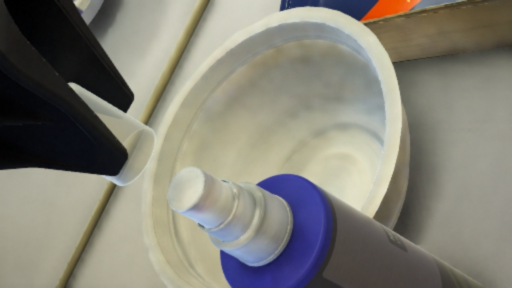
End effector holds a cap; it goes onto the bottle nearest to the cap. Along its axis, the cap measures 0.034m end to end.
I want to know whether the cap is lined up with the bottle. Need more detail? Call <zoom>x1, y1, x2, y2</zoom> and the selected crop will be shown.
<zoom>60, 70, 230, 240</zoom>
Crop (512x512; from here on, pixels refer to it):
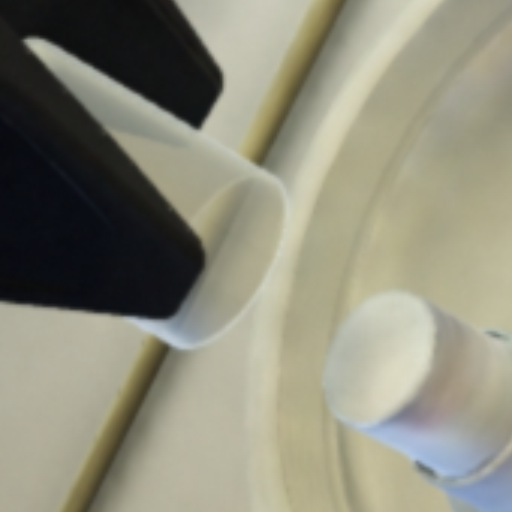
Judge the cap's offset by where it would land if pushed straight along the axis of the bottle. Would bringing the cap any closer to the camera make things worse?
Yes
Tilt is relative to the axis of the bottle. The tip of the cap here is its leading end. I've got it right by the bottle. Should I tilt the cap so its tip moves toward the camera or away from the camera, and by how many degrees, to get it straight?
Tip away from the camera, 11°
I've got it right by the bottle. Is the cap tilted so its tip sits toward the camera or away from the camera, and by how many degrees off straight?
Tip toward the camera, 11°
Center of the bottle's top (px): x=375, y=355
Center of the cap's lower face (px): x=223, y=260
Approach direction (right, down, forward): [0.61, 0.37, 0.70]
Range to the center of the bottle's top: 49.4 cm
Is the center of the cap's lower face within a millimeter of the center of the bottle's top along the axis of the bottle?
No
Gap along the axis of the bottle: 28.9 mm
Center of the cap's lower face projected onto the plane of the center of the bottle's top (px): x=389, y=351
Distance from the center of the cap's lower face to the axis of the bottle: 2.1 mm
